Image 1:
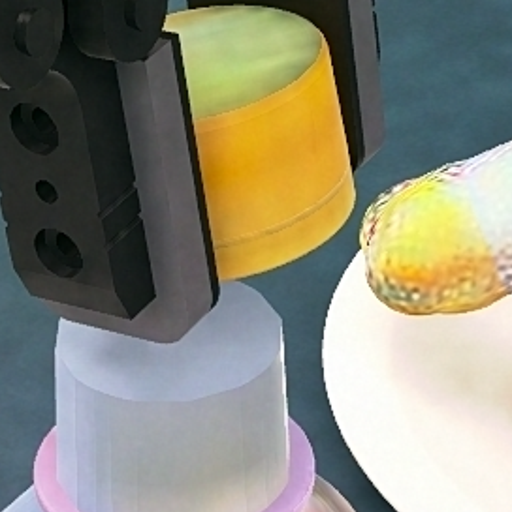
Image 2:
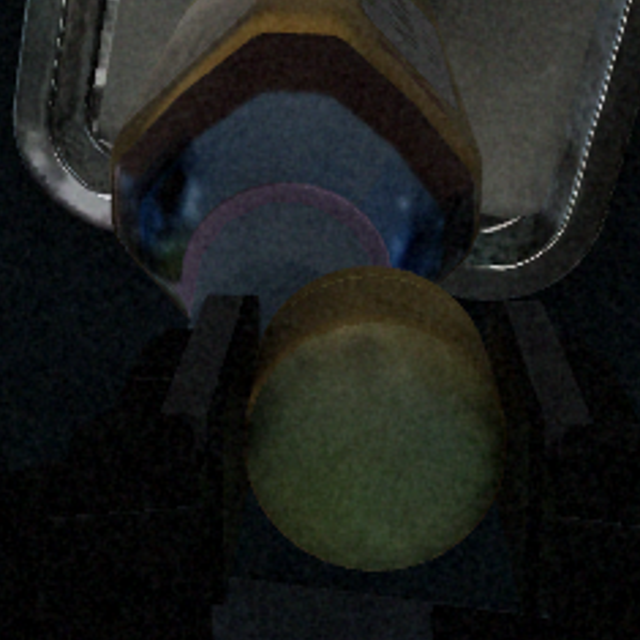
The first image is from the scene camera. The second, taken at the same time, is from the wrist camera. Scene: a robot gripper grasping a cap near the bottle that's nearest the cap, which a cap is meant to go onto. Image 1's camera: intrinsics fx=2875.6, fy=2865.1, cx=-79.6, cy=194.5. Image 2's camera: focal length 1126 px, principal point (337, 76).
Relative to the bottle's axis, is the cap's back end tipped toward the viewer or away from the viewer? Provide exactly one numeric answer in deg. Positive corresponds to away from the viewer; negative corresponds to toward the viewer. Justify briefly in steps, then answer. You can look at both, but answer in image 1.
If it were straight, the cap would be seen about 57° from end-on
It's seen about 63° from end-on
Its back end leans 63 - 57 = 6° away from the viewer, so its leading end points toward the viewer
So: 6

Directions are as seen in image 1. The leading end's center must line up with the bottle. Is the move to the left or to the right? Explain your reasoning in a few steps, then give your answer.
Leading end at (221, 217), bottle at (168, 334)
Gap along the axis ≈ 8.9 mm
Pushed straight on, it lands at (224, 279)
Its miss has a component of 58.2 px to the right
Scale that way ≈ 8.43 px/mm
Offset = 58.2 / 8.43 = 6.9 mm
So: Left

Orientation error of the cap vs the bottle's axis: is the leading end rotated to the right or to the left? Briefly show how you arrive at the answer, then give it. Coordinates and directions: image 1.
Leading end at (221, 217)
20 mm back along its center line: (189, 68)
If it were straight, that would be at (214, 72)
The difference has a component of 24.8 px to the left
At about 8.69 px/mm, that's 24.8 / 8.69 = 2.9 mm
Its back end leans asin(2.9 / 20) = 8° that way, so its leading end points to the right
So: Right

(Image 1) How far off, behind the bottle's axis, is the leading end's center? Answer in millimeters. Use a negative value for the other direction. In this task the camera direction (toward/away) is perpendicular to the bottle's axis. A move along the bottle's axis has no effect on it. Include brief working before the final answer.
Image 1: leading end at (221, 217), bottle at (168, 334)
Image 2: leading end at (371, 380), bottle at (280, 348)
Let g be the gap along the axis, d the offset away from image 1's camera, and s the offset to the right in image 1
s ≈ 6.9 mm
In image 1 it looks 13.6 mm out along the axis: 0.82 g + 0.58 d - 0.01 s = 13.6
In image 2 it looks 2.7 mm out along the axis: 0.5 g - 0.57 d + 0.66 s = 2.7
Solving: g = 8.9 mm, d = 11.0 mm
So: 11.0

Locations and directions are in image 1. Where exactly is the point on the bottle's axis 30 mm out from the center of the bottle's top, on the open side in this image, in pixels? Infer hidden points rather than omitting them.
(156, 116)

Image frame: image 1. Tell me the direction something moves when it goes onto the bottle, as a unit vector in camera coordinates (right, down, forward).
[0.09, 0.84, 0.53]

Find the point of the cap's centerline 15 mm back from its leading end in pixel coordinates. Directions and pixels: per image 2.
(372, 426)

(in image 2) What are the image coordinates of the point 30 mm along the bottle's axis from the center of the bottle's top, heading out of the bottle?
(264, 477)

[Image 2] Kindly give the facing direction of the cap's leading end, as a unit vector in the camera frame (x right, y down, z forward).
[0.02, -0.11, 0.99]

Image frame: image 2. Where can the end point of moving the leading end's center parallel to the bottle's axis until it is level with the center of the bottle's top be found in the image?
(370, 346)

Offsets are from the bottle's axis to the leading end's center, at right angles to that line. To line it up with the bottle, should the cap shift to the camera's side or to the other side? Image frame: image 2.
the other side
